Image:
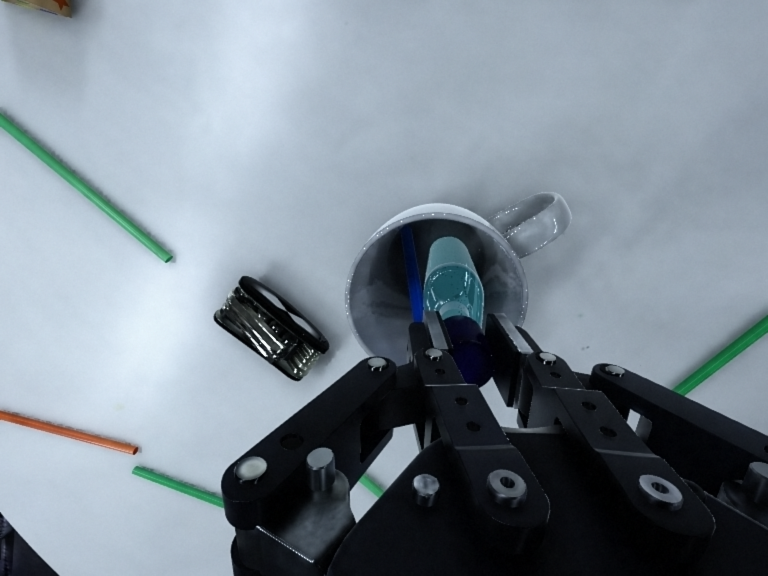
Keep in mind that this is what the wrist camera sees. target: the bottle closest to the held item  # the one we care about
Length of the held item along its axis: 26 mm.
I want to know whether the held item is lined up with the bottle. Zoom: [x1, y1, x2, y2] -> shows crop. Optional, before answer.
[410, 250, 540, 380]
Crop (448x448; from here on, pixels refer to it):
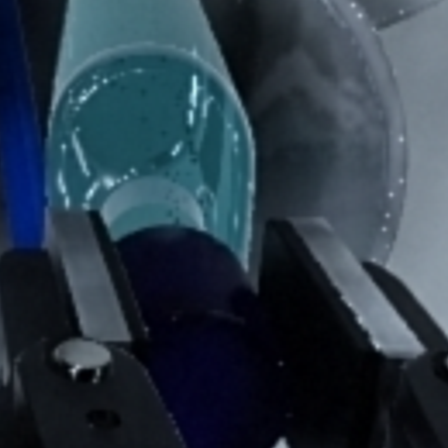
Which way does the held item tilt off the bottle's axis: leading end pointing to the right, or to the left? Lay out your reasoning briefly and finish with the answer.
Leading end at x=165, y=299
20 mm back along its center line: x=186, y=376
If it were straight, that would be at x=172, y=372
The difference has a component of 13.0 px to the right
At about 8.5 px/mm, that's 13.0 / 8.5 = 1.5 mm
Its rear end leans asin(1.5 / 20) = 4° that way, so its leading end points to the left
Answer: Left
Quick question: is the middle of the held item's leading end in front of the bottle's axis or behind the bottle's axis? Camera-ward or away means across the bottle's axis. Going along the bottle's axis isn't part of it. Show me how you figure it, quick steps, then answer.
Leading end at x=165, y=299, bottle at x=151, y=226
Gap along the axis ≈ 19.3 mm
Pushed straight on, it lands at x=159, y=243
Its miss has a component of 17.2 px away from the viewer
Scale that way ≈ 6.26 px/mm
Offset = 17.2 / 6.26 = 2.7 mm
Answer: Behind
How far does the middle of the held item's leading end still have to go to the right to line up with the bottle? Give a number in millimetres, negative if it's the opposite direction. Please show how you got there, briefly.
Leading end at x=165, y=299, bottle at x=151, y=226
Gap along the axis ≈ 19.3 mm
Pushed straight on, it lands at x=159, y=243
Its miss has a component of 6.5 px to the right
Scale that way ≈ 6.87 px/mm
Offset = 6.5 / 6.87 = 0.9 mm
Answer: -0.9
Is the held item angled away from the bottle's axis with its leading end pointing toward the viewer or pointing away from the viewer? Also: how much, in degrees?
Toward, 2 degrees
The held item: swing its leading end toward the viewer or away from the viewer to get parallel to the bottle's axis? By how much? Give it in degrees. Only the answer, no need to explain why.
Away, 2 degrees
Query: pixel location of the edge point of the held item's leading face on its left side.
x=81, y=308
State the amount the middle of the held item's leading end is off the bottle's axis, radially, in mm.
2.9 mm
